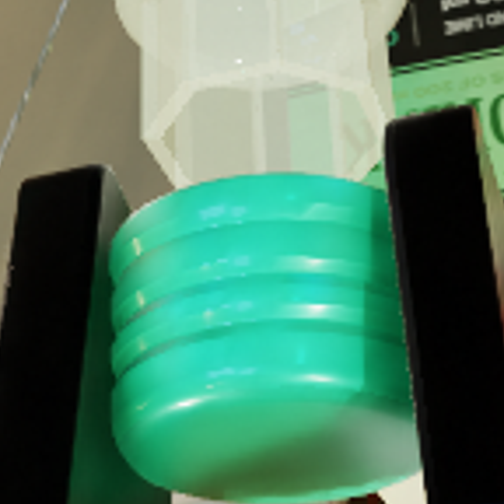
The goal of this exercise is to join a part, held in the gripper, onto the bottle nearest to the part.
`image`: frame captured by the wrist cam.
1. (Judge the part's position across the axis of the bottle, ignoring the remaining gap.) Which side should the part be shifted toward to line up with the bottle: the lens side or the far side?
the lens side

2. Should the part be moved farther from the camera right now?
No

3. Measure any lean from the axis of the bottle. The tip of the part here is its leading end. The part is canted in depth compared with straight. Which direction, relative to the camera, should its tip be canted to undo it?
Away from the camera
